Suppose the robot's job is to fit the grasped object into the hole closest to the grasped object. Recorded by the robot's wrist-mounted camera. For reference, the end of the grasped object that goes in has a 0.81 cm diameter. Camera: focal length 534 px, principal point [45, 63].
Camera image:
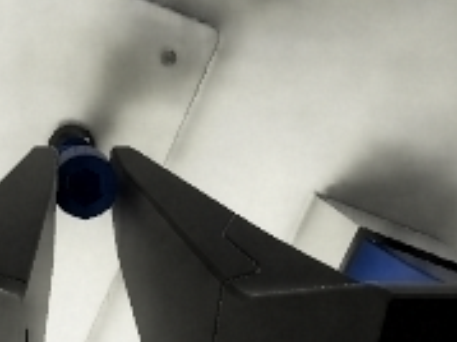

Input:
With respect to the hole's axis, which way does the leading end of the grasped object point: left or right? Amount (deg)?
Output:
0°
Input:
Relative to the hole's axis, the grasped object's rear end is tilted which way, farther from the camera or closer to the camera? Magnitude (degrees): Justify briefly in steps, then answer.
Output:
Leading end at [75, 152]
20 mm back along its center line: [81, 175]
If it were straight, that would be at [84, 183]
The difference has a component of 8.1 px closer to the camera
At about 4.65 px/mm, that's 8.1 / 4.65 = 1.7 mm
Its rear end leans asin(1.7 / 20) = 5° that way, so its leading end points farther from the camera
Answer: Closer, 5°
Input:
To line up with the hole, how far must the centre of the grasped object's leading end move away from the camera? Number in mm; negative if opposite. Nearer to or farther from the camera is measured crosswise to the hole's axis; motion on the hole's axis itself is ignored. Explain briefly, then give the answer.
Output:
Leading end at [75, 152], hole at [71, 148]
Gap along the axis ≈ 0.9 mm
Pushed straight in, it lands at [75, 151]
Its miss has a component of 4.5 px farther from the camera
Scale that way ≈ 3.95 px/mm
Offset = 4.5 / 3.95 = 1.1 mm
Answer: -1.1
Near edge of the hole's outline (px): [66, 131]
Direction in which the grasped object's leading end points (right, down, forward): [-0.01, -0.06, 1.00]
